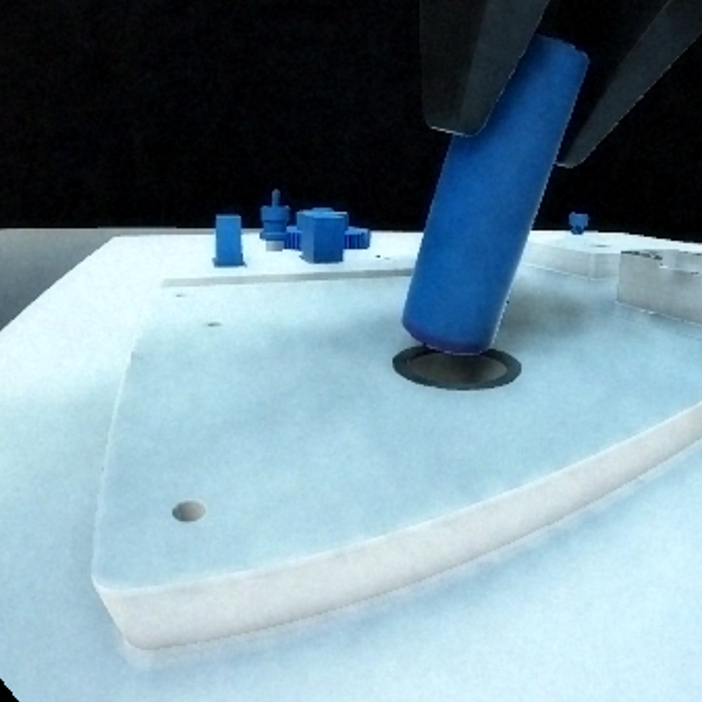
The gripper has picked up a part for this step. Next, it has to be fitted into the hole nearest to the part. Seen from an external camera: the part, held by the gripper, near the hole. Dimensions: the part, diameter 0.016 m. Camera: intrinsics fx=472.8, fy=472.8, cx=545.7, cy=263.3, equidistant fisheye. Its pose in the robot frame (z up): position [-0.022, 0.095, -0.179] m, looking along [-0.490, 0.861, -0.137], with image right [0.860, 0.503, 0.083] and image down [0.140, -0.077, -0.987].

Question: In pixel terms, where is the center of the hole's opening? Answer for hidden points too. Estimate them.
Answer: (457, 363)
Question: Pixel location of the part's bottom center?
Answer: (446, 331)
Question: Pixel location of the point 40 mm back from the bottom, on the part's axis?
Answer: (521, 97)
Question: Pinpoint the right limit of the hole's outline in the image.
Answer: (508, 365)
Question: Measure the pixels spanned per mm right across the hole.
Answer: 5.9
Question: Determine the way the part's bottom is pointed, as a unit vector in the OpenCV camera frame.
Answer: [-0.32, 0.92, 0.24]
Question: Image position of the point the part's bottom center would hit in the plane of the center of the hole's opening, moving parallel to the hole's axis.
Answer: (445, 359)
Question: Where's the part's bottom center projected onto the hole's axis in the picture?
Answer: (458, 335)
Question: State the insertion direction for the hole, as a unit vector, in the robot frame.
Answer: [0.00, 0.00, -1.00]
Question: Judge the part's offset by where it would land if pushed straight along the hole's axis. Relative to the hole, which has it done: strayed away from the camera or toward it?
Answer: away
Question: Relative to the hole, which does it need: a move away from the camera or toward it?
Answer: toward
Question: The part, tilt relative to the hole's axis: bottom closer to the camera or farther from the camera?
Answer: Farther
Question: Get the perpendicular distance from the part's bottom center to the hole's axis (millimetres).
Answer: 2.8 mm
